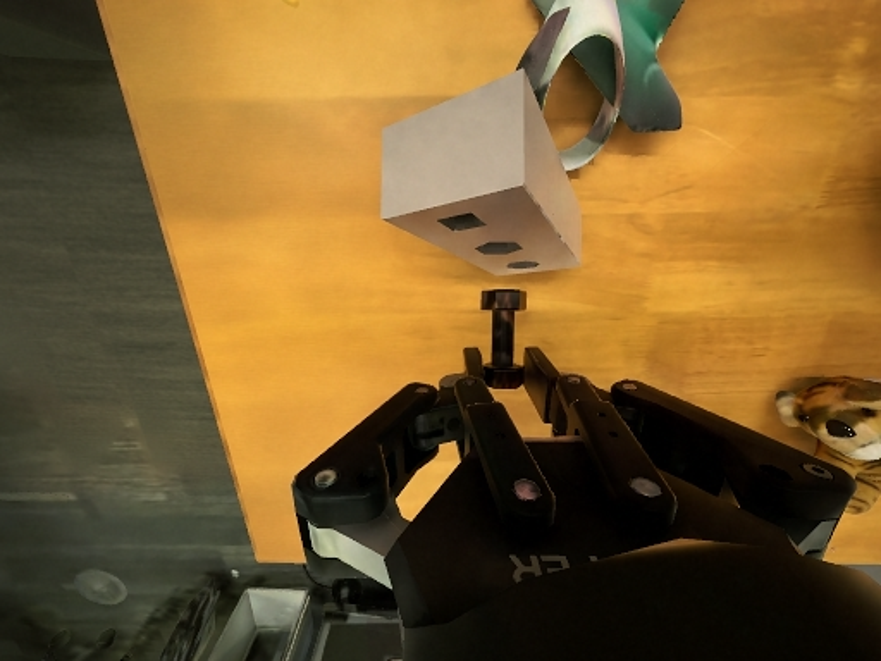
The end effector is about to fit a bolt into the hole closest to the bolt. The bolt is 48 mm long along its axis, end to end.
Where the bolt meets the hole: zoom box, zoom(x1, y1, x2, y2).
zoom(350, 210, 580, 440)
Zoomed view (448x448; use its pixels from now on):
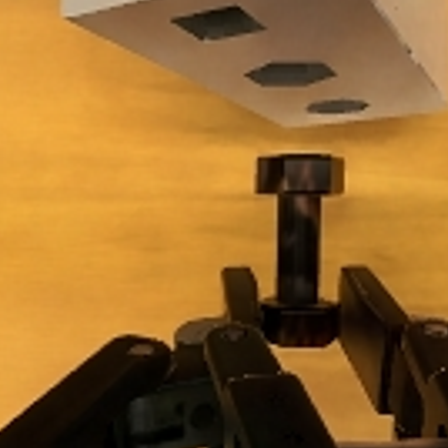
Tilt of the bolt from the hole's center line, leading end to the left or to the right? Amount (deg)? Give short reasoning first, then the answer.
Leading end at (300, 154)
30 mm back along its center line: (297, 270)
If it were straight, that would be at (300, 271)
The difference has a component of 2.9 px to the left
At about 3.95 px/mm, that's 2.9 / 3.95 = 0.7 mm
Its back end leans asin(0.7 / 30) = 1° that way, so its leading end points to the right
Answer: right, 1 degree
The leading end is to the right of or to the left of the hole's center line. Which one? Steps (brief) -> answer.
Leading end at (300, 154), hole at (290, 74)
Gap along the axis ≈ 18.7 mm
Pushed straight in, it lands at (300, 82)
Its miss has a component of 10.2 px to the right
Scale that way ≈ 4.03 px/mm
Offset = 10.2 / 4.03 = 2.5 mm
Answer: right
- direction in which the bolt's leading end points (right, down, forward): [0.01, -1.00, -0.08]
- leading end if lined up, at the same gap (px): (290, 149)
